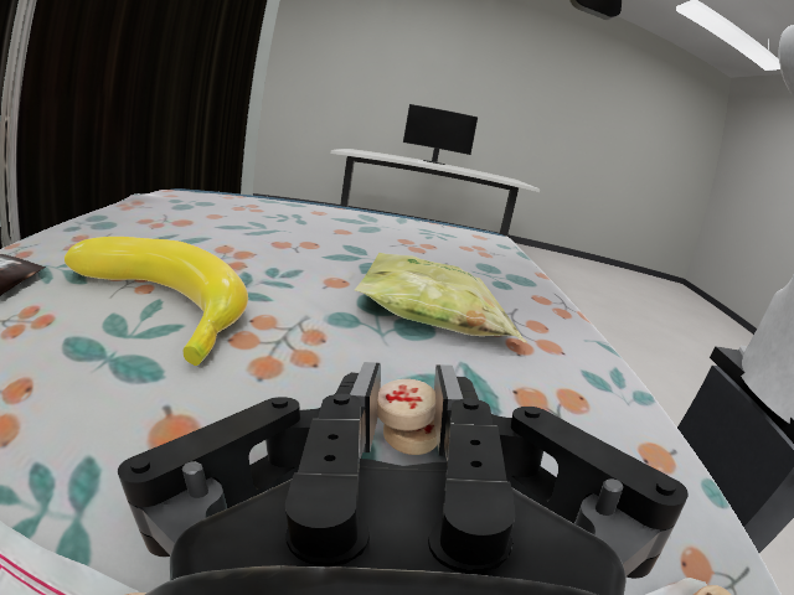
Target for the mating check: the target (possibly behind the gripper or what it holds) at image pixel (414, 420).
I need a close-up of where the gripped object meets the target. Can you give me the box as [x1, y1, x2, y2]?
[310, 360, 450, 500]
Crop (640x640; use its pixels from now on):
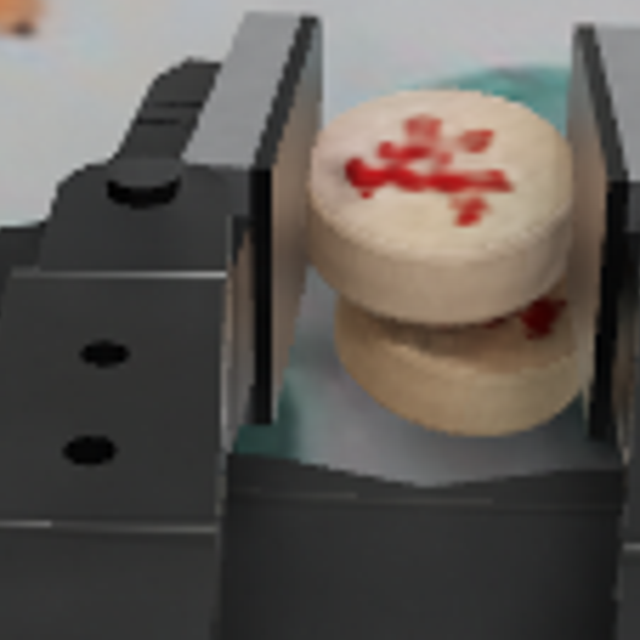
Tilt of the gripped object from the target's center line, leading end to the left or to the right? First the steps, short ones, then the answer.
Leading end at (439, 242)
10 mm back along its center line: (442, 156)
If it were straight, that would be at (459, 158)
The difference has a component of 16.8 px to the left
At about 11.32 px/mm, that's 16.8 / 11.32 = 1.5 mm
Its upper end leans asin(1.5 / 10) = 9° that way, so its leading end points to the right
So: Right
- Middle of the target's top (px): (477, 279)
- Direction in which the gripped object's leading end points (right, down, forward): [-0.01, 0.92, 0.39]
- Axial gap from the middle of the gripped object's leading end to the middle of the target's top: 4.1 mm
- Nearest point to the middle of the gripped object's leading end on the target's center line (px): (485, 247)
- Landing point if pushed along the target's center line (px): (431, 275)
